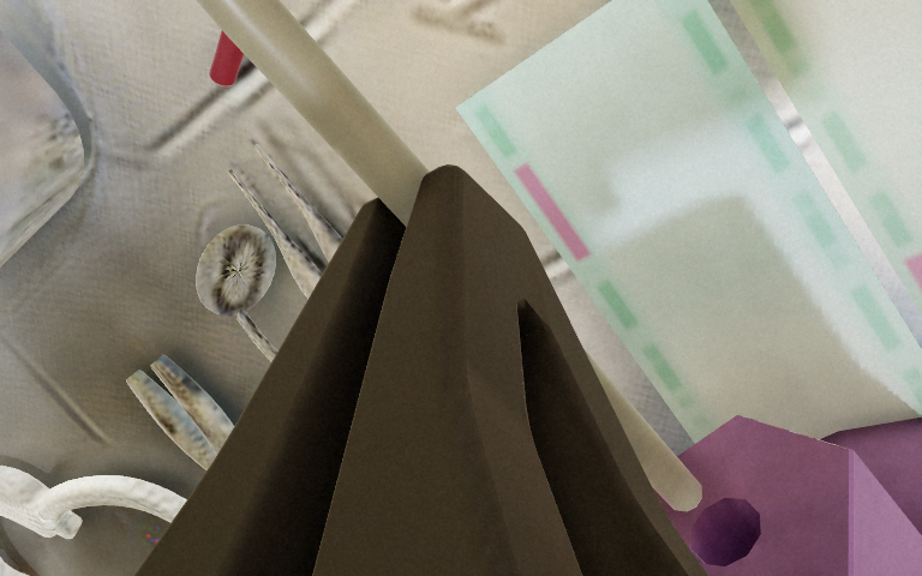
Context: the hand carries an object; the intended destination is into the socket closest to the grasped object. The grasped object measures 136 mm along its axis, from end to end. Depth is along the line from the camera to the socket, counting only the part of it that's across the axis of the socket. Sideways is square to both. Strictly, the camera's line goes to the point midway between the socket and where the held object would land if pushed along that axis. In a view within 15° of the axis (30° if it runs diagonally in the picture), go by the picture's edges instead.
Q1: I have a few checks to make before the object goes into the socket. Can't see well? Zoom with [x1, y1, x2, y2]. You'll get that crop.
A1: [620, 336, 860, 576]
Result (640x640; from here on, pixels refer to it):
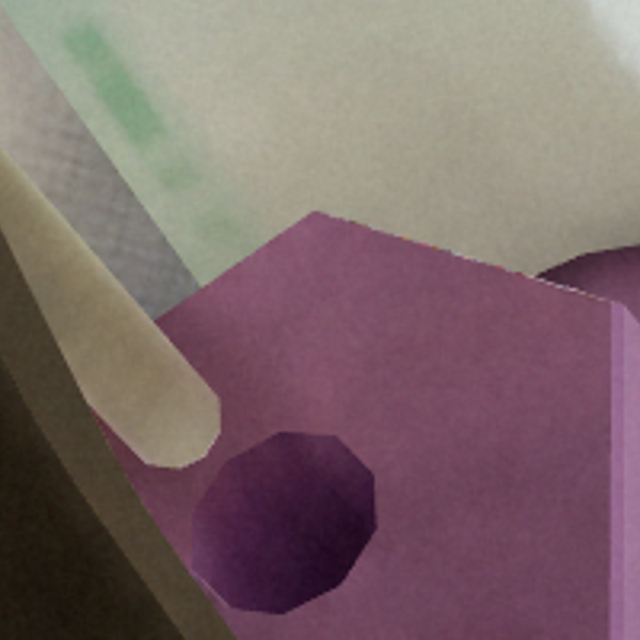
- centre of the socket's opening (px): [281, 520]
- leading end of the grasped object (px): [179, 428]
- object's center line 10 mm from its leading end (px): [99, 339]
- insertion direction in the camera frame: [0.63, 0.64, 0.44]
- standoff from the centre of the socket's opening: 7.2 mm
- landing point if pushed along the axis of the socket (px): [249, 499]
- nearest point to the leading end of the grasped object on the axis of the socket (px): [210, 448]
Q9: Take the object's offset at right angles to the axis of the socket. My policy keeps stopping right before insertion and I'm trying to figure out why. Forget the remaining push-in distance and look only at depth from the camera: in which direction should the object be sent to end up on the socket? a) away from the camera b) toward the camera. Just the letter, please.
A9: b
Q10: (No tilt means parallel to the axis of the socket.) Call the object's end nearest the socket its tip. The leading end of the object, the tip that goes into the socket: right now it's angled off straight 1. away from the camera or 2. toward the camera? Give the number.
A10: 1
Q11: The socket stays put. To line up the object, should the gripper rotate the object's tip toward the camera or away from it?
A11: Rotate the tip 11° toward the camera.
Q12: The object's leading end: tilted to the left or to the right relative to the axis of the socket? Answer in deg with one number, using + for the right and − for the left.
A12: -1
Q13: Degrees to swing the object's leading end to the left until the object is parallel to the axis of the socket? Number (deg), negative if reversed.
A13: -1
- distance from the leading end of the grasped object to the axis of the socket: 2.6 mm
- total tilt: 11°
